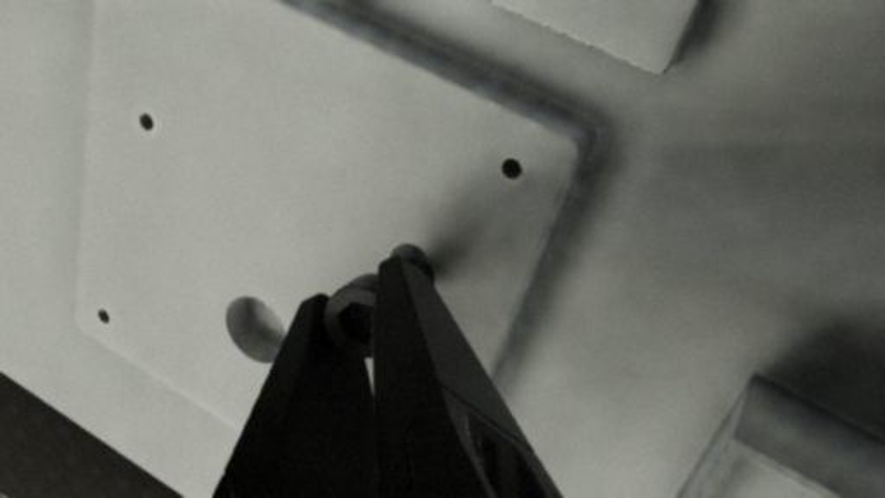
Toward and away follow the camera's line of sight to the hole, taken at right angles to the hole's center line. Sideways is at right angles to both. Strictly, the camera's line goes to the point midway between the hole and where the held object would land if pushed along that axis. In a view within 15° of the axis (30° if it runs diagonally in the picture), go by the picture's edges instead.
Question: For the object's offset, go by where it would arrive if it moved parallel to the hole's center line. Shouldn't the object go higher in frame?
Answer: Yes

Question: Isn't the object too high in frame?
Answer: No

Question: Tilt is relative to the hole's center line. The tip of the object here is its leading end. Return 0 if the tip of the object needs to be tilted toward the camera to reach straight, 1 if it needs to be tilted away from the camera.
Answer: 0

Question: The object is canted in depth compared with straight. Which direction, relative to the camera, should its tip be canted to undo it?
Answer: Toward the camera

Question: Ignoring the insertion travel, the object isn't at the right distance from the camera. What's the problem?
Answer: It's too close to the camera.

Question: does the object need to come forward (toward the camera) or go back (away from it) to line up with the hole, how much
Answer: back, 1.6 mm
